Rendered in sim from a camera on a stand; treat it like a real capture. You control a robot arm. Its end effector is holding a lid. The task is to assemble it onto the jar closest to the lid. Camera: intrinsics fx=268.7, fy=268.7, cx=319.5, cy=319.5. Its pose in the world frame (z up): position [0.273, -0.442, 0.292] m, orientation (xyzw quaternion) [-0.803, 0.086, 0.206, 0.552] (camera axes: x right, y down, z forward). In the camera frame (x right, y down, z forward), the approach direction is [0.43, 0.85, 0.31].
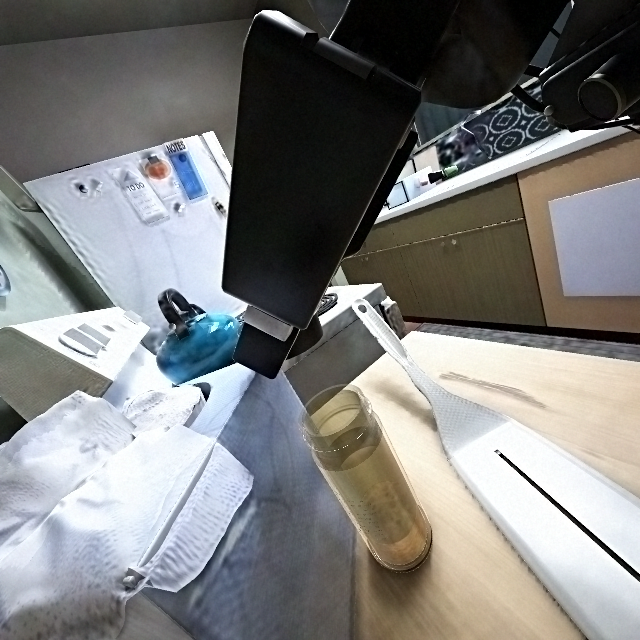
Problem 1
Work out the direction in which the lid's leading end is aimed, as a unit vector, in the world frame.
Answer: [-0.15, -0.01, -0.99]
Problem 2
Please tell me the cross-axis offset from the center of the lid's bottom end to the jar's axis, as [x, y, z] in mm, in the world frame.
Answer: [10.5, -15.6, 0.0]
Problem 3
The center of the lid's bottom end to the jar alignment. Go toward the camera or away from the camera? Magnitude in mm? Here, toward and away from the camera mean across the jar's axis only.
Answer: 18.4 mm toward
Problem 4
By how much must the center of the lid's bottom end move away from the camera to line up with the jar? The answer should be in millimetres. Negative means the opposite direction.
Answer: -18.4
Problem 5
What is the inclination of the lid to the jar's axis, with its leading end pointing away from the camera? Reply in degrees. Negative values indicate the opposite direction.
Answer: 3
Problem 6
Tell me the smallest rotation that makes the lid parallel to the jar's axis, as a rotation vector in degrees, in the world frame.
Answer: [1, -8, 0]
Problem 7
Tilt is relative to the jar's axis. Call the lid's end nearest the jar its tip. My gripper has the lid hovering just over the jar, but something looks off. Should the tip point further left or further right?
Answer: Further right.
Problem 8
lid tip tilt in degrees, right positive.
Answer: -8
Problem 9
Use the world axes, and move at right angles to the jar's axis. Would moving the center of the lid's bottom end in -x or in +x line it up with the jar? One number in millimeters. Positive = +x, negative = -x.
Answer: 10.5
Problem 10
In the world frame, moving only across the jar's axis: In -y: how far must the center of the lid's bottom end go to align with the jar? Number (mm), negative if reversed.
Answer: 15.6
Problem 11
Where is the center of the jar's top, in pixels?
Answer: (330, 407)
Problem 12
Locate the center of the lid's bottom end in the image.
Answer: (285, 343)
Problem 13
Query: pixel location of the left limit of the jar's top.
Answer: (298, 427)
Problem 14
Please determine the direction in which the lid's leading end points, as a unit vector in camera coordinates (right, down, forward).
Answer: [0.29, 0.90, 0.33]
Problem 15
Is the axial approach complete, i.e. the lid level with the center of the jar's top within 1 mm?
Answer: No
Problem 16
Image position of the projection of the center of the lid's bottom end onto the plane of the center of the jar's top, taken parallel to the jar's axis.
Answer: (314, 394)
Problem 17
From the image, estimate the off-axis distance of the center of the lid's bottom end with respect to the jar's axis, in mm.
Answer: 18.8
